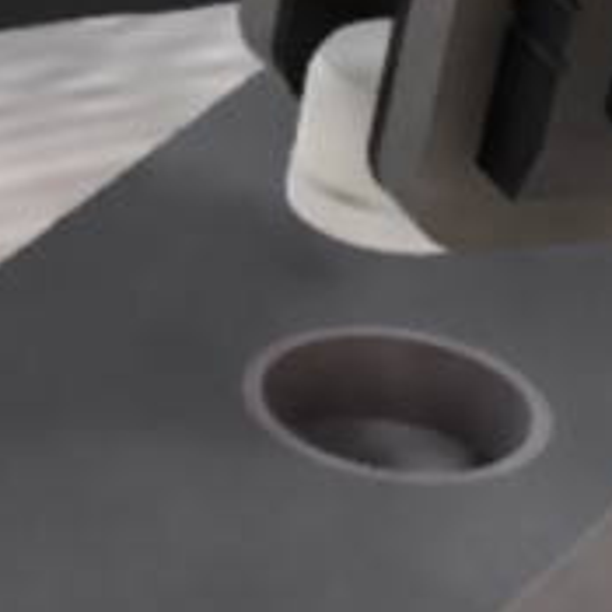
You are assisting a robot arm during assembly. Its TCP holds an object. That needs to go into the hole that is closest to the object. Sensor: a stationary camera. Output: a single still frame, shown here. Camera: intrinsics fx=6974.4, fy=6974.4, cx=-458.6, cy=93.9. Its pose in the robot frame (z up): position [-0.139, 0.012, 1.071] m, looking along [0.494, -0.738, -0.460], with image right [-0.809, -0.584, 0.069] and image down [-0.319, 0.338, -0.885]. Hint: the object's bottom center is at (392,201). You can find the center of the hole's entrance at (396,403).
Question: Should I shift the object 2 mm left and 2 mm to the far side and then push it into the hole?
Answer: No. That move goes the wrong way. Shift the object 2 mm right and 2 mm to the far side. Then push it straight in.

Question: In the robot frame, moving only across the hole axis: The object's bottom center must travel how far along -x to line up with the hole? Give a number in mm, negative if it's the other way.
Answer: 1

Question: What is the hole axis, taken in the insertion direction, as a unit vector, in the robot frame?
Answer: [0.00, 0.00, -1.00]

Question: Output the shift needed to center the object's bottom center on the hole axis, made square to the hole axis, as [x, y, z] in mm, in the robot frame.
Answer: [-1.2, -2.5, 0.0]

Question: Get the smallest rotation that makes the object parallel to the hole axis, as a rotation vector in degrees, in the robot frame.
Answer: [0, 0, 0]

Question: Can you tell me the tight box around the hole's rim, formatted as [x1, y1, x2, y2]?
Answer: [261, 335, 533, 473]

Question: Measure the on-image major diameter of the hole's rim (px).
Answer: 274 px

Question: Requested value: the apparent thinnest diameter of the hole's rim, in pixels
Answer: 132 px

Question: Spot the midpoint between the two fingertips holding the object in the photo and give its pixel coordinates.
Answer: (482,44)

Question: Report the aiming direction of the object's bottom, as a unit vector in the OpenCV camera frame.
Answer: [-0.06, 0.89, 0.46]

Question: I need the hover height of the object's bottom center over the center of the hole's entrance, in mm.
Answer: 16 mm

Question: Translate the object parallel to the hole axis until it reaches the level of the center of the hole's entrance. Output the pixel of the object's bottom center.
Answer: (362,411)

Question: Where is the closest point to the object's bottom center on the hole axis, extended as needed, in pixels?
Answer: (427,193)

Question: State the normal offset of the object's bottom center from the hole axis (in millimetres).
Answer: 3 mm
